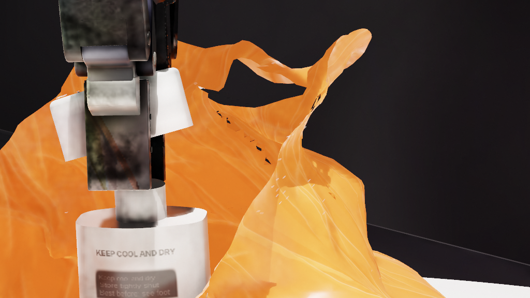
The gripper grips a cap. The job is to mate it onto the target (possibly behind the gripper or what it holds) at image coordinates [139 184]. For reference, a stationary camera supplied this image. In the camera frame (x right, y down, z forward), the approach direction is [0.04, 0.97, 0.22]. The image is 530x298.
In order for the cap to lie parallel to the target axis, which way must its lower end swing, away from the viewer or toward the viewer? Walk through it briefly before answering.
If it were straight, the cap would be seen about 78° from end-on
It's seen about 89° from end-on
Its tail end leans 89 - 78 = 11° away from the viewer, so its lower end points toward the viewer
Final answer: Away

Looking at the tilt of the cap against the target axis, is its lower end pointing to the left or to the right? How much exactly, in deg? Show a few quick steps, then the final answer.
Lower end at (129, 143)
10 mm back along its center line: (121, 115)
If it were straight, that would be at (127, 115)
The difference has a component of 6.3 px to the left
At about 2.92 px/mm, that's 6.3 / 2.92 = 2.2 mm
Its tail end leans asin(2.2 / 10) = 13° that way, so its lower end points to the right
Final answer: Right, 13°

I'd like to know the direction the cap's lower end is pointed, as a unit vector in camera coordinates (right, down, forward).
[0.27, 0.96, 0.04]

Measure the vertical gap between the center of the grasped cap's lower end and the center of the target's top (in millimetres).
14.6 mm

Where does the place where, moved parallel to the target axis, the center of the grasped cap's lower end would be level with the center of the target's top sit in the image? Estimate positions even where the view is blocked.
(132, 184)
